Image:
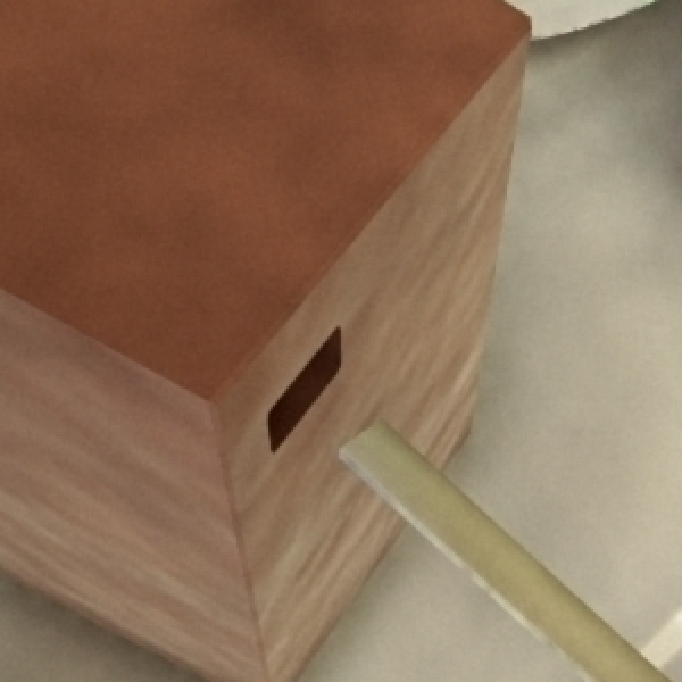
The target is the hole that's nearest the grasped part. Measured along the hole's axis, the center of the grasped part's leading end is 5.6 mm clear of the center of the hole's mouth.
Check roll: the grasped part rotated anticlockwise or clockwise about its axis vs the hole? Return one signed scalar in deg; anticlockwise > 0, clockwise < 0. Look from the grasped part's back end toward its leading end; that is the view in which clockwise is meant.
-1

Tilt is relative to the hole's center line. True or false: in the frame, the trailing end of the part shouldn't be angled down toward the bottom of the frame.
True

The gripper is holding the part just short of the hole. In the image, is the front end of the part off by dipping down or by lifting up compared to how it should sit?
up

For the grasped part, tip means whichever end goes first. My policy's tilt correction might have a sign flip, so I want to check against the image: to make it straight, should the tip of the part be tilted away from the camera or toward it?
The tip should be tilted toward the camera.

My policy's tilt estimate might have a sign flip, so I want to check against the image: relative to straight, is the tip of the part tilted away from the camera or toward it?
The tip is tilted away from the camera.
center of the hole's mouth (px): (305, 389)
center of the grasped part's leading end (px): (359, 437)
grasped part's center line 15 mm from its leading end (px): (486, 542)
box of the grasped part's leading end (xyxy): [338, 415, 380, 459]
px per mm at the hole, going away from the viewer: 3.6
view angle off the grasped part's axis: 70°
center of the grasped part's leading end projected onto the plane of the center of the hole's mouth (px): (303, 406)
